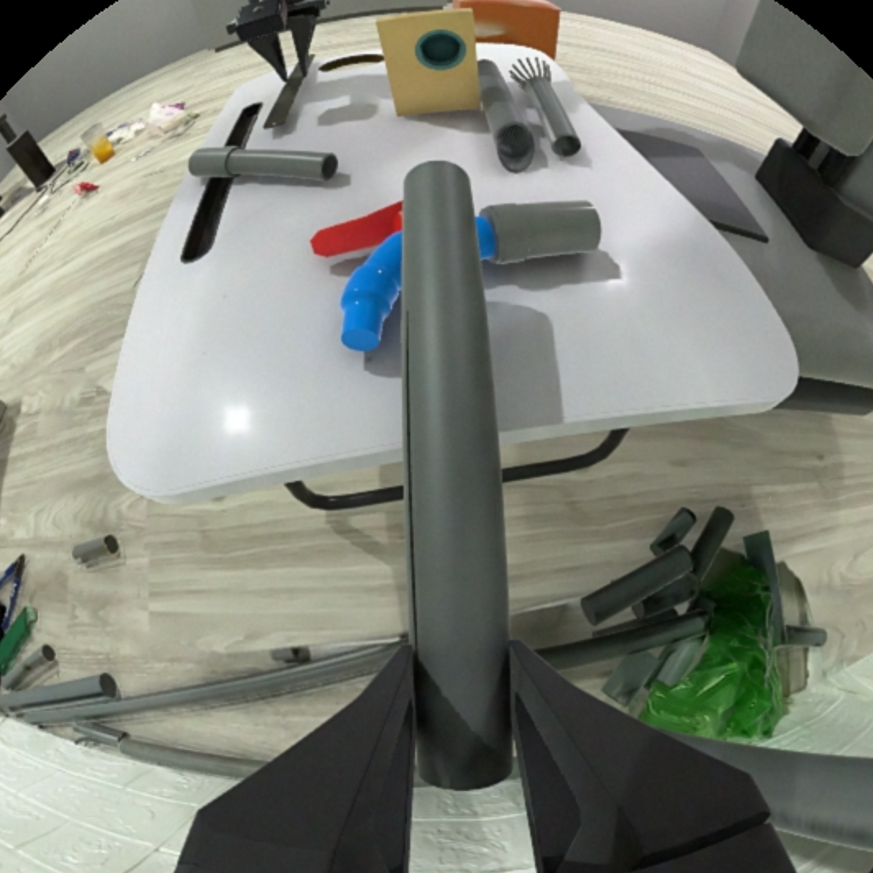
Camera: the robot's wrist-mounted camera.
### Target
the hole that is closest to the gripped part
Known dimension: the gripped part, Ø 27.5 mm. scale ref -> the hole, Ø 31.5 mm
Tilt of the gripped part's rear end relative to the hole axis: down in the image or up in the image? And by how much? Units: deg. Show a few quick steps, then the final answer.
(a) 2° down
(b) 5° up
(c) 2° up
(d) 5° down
Leading end at [436, 185]
50 mm back along its center line: [441, 267]
If it were straight, that would be at [438, 259]
The difference has a component of 8.8 px down in the image
At about 2.03 px/mm, that's 8.8 / 2.03 = 4.3 mm
Its rear end leans asin(4.3 / 50) = 5° that way, so its leading end points up in the image
=> d
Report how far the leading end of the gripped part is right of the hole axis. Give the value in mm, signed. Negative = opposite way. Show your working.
Leading end at [436, 185], hole at [440, 50]
Gap along the axis ≈ 218.1 mm
Pushed straight in, it lands at [434, 60]
Its miss has a component of 5.8 px left
Scale that way ≈ 1.31 px/mm
Offset = 5.8 / 1.31 = 4.4 mm
=> -4.4
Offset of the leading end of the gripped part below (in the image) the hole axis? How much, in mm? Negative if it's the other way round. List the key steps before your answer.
Leading end at [436, 185], hole at [440, 50]
Gap along the axis ≈ 218.1 mm
Pushed straight in, it lands at [434, 60]
Its miss has a component of 10.3 px down in the image
Scale that way ≈ 1.03 px/mm
Offset = 10.3 / 1.03 = 10.0 mm
=> 10.0
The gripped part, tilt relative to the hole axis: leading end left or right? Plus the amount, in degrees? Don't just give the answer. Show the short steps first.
Leading end at [436, 185]
50 mm back along its center line: [441, 267]
If it were straight, that would be at [438, 259]
The difference has a component of 3.2 px right
At about 2.93 px/mm, that's 3.2 / 2.93 = 1.1 mm
Its rear end leans asin(1.1 / 50) = 1° that way, so its leading end points left
=> left, 1°
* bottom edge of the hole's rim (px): [440, 66]
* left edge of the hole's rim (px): [419, 50]
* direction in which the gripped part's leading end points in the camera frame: [-0.04, -0.99, 0.15]
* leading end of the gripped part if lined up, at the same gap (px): [447, 165]
